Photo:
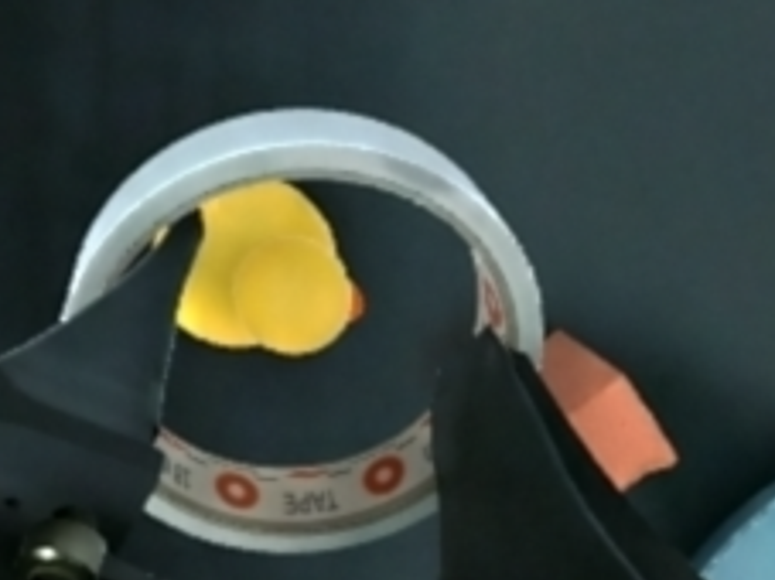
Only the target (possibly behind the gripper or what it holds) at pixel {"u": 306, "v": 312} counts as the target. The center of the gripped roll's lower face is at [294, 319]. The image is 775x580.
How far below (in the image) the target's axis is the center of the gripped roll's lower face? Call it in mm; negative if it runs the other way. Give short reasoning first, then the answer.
Leading end at [294, 319], target at [306, 312]
Gap along the axis ≈ 17.2 mm
Pushed straight on, it lands at [275, 291]
Its miss has a component of 23.2 px up in the image
Scale that way ≈ 4.19 px/mm
Offset = 23.2 / 4.19 = 5.5 mm
Answer: -5.5
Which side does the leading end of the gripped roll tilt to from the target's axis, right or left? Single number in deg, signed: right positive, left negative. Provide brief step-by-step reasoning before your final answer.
Leading end at [294, 319]
10 mm back along its center line: [299, 347]
If it were straight, that would be at [306, 338]
The difference has a component of 6.8 px left
At about 5.07 px/mm, that's 6.8 / 5.07 = 1.3 mm
Its tail end leans asin(1.3 / 10) = 7° that way, so its leading end points right
Answer: 7
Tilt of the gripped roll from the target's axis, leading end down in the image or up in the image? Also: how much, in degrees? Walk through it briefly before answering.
Leading end at [294, 319]
10 mm back along its center line: [299, 347]
If it were straight, that would be at [306, 338]
The difference has a component of 9.2 px down in the image
At about 4.87 px/mm, that's 9.2 / 4.87 = 1.9 mm
Its tail end leans asin(1.9 / 10) = 11° that way, so its leading end points up in the image
Answer: up, 11°
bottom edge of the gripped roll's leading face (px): [287, 489]
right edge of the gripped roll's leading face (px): [509, 320]
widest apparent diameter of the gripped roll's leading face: 439 px
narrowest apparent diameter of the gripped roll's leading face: 376 px
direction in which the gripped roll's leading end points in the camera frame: [-0.04, -0.40, 0.92]
